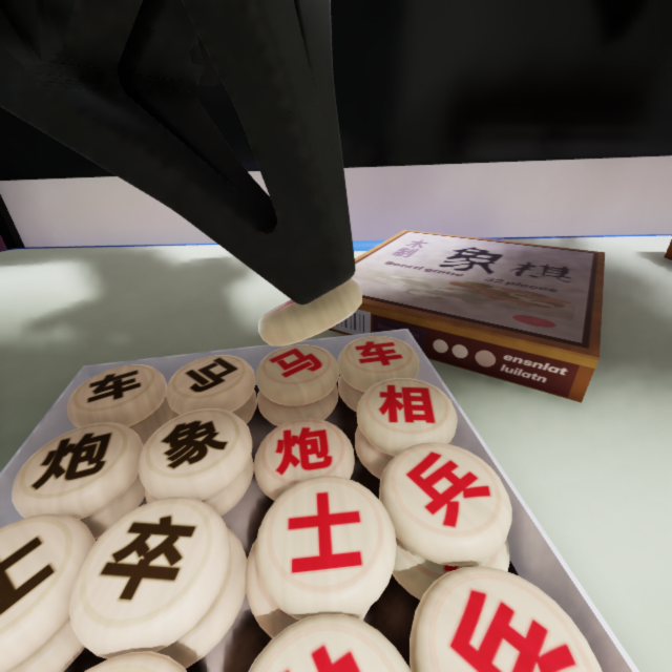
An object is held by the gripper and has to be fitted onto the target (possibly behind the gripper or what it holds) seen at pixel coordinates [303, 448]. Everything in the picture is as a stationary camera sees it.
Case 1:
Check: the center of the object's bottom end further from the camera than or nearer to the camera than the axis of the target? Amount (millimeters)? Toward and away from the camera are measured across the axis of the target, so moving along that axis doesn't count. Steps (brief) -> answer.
Leading end at (317, 326), target at (303, 448)
Gap along the axis ≈ 30.8 mm
Pushed straight on, it lands at (324, 418)
Its miss has a component of 26.9 px further from the camera
Scale that way ≈ 2.64 px/mm
Offset = 26.9 / 2.64 = 10.2 mm
Answer: Further, 10.2 mm
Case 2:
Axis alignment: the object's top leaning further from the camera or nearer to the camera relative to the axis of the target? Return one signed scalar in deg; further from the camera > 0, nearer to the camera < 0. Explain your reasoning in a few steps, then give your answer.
If it were straight, the object would be seen about 61° from end-on
It's seen about 81° from end-on
Its top leans 81 - 61 = 20° further from the camera, so its leading end points nearer to the camera
Answer: 20
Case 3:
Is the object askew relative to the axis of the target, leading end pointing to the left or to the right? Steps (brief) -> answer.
Leading end at (317, 326)
10 mm back along its center line: (300, 289)
If it were straight, that would be at (314, 288)
The difference has a component of 14.4 px to the left
At about 4.23 px/mm, that's 14.4 / 4.23 = 3.4 mm
Its top leans asin(3.4 / 10) = 20° that way, so its leading end points to the right
Answer: Right
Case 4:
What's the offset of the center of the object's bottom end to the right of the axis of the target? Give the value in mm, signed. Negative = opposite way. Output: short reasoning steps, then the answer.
Leading end at (317, 326), target at (303, 448)
Gap along the axis ≈ 30.8 mm
Pushed straight on, it lands at (324, 418)
Its miss has a component of 24.0 px to the right
Scale that way ≈ 3.62 px/mm
Offset = 24.0 / 3.62 = 6.6 mm
Answer: 6.6
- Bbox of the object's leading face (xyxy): [271, 304, 364, 350]
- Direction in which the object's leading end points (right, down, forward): [0.41, 0.89, 0.20]
